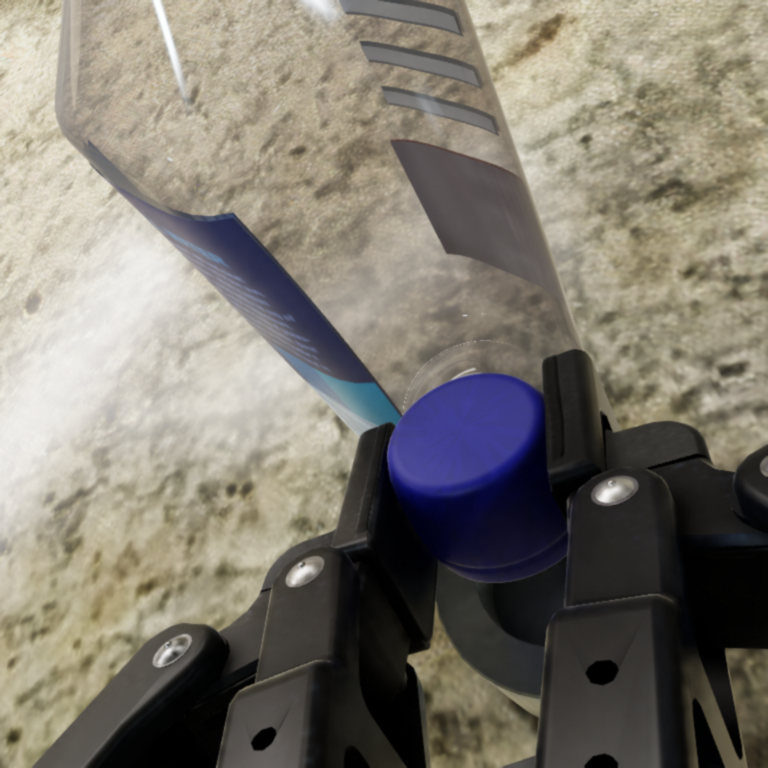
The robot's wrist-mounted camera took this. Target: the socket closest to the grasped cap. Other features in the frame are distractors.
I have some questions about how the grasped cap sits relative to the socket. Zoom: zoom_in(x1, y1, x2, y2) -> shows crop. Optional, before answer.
zoom_in(280, 350, 690, 760)
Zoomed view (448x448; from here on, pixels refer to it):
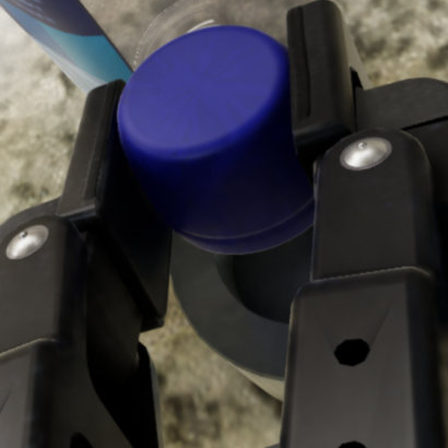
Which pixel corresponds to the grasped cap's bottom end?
(252, 177)
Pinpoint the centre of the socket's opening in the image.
(295, 236)
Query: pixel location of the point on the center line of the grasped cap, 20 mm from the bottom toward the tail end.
(210, 93)
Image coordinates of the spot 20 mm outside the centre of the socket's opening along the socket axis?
(268, 197)
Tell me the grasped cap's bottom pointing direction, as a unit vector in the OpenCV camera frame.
[0.41, 0.71, 0.58]
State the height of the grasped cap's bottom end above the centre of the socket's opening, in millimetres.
32.5 mm
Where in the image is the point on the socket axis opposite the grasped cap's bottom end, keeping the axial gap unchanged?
(248, 168)
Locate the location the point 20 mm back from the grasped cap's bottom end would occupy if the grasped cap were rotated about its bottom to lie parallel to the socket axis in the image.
(215, 122)
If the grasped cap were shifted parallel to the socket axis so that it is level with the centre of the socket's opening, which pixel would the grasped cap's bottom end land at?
(298, 244)
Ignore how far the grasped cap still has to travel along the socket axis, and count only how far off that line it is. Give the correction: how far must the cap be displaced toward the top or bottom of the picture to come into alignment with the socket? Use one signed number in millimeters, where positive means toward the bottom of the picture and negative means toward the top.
-1.6 mm
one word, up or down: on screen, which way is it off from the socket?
down
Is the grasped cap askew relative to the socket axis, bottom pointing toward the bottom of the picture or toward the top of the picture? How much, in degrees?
Down, 16 degrees
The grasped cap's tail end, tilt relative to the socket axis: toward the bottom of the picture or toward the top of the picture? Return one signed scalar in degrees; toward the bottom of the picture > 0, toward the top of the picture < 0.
-16
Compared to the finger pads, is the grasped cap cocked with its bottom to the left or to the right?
Left
